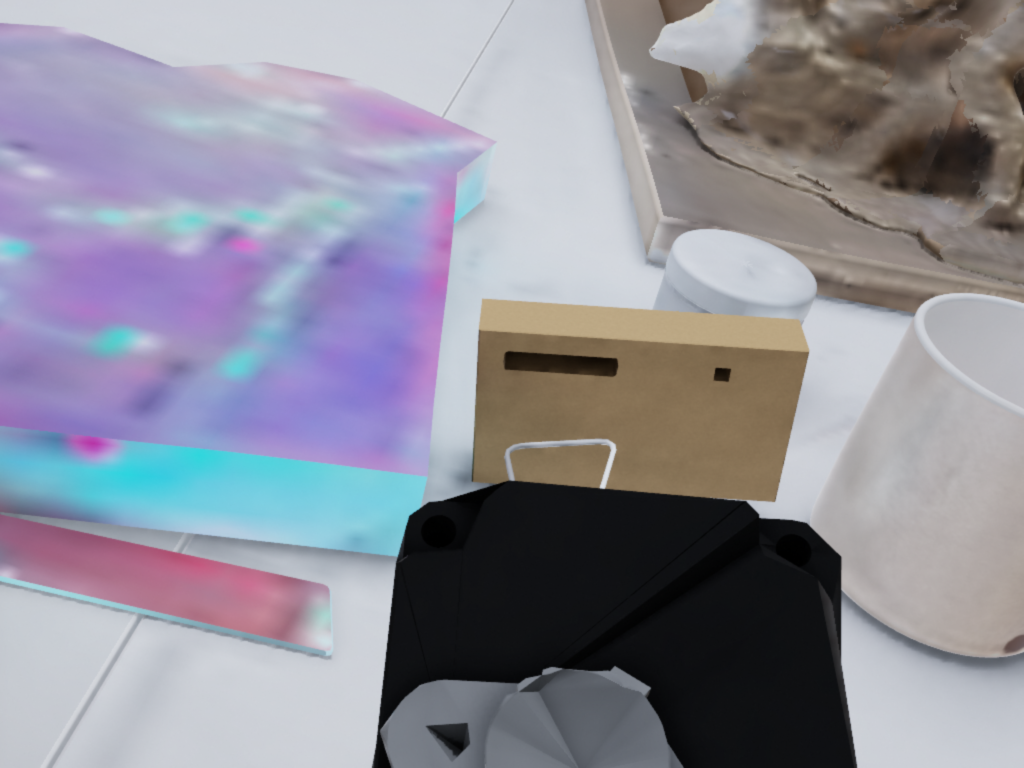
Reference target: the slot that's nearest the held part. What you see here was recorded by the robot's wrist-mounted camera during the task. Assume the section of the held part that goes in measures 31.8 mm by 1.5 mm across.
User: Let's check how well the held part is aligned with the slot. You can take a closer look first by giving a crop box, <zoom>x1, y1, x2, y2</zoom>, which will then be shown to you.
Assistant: <zoom>460, 290, 700, 530</zoom>
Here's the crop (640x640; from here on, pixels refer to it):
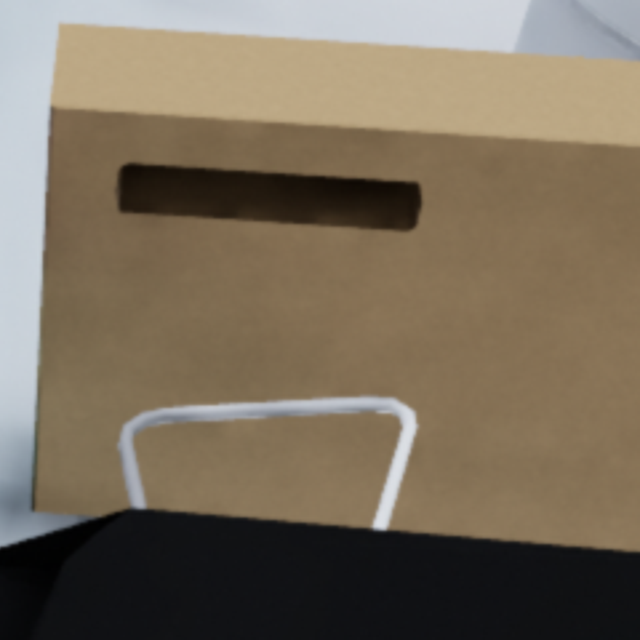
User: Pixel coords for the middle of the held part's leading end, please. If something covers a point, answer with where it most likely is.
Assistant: [268, 405]
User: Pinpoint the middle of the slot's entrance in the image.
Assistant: [268, 197]
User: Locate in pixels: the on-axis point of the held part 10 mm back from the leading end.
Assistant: [266, 458]
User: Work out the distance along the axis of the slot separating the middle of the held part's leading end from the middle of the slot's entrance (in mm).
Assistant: 51.0 mm
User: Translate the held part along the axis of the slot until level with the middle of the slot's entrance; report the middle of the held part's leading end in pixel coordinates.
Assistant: [268, 157]
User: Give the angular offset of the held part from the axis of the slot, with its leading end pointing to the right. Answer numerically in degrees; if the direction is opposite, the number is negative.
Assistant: 1
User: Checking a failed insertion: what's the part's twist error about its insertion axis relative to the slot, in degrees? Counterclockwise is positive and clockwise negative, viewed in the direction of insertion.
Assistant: 9°
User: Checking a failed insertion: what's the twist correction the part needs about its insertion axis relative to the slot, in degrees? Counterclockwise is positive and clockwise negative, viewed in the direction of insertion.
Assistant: -9°
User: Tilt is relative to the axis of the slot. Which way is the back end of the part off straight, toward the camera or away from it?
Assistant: Toward the camera, by 2°.
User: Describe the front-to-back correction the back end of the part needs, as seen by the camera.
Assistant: Leaning away from the camera
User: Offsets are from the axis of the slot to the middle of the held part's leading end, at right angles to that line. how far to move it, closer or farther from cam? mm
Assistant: farther, 5.7 mm
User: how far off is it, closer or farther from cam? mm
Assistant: closer, 5.7 mm
